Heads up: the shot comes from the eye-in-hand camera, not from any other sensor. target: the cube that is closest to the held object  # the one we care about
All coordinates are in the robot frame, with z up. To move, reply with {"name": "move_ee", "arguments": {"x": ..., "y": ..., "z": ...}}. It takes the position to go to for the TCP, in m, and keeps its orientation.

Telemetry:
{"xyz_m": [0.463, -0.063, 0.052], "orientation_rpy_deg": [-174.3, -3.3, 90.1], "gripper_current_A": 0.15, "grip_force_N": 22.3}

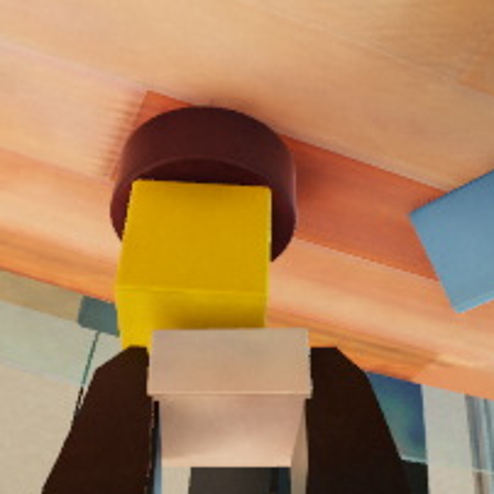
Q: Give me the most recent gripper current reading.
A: 0.15 A
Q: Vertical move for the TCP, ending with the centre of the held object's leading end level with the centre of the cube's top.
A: {"name": "move_ee", "arguments": {"x": 0.463, "y": -0.063, "z": 0.047}}
